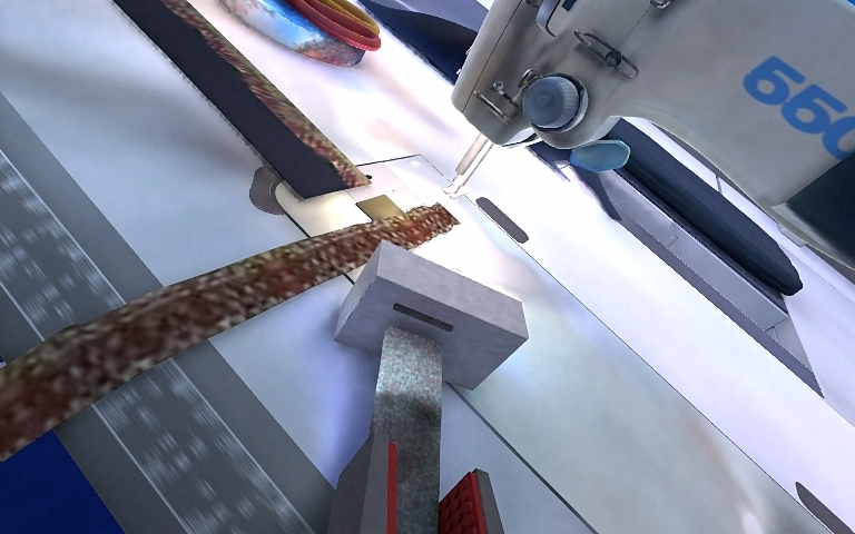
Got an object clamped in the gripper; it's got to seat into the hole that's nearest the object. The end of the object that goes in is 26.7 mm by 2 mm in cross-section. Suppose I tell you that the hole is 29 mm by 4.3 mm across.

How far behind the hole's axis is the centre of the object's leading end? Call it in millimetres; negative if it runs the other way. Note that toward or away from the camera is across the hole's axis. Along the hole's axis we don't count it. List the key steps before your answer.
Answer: Leading end at (414, 334), hole at (423, 317)
Gap along the axis ≈ 4.5 mm
Pushed straight in, it lands at (415, 326)
Its miss has a component of 9.0 px away from the viewer
Scale that way ≈ 1.63 px/mm
Offset = 9.0 / 1.63 = 5.5 mm
So: 5.5
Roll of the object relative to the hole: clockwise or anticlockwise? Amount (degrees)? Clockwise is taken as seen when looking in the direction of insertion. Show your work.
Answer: Across its leading end, its midline runs from (386, 325) to (441, 343)
Matched to the hole, that would run from (387, 323) to (440, 344)
So it's rolled about 4° anticlockwise
So: 4 degrees anticlockwise
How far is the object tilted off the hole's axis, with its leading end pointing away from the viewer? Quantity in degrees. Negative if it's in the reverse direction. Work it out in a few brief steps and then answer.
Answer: If it were straight, the object would be seen about 48° from end-on
It's seen about 51° from end-on
Its rear end leans 51 - 48 = 3° away from the viewer, so its leading end points toward the viewer
So: -3
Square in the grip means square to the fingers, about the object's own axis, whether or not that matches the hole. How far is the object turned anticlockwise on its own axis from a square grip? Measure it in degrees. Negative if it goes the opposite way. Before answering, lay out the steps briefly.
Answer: Across its leading end, its midline runs from (386, 325) to (441, 343)
Square in the fingers, that would run from (388, 323) to (440, 345)
So it's rolled about 6° anticlockwise
So: 6
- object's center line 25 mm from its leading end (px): (409, 386)
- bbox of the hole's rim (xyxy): [393, 304, 453, 331]
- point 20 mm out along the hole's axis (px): (422, 355)
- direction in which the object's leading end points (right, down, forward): [0.05, -0.67, 0.74]
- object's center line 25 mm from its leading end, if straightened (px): (412, 384)
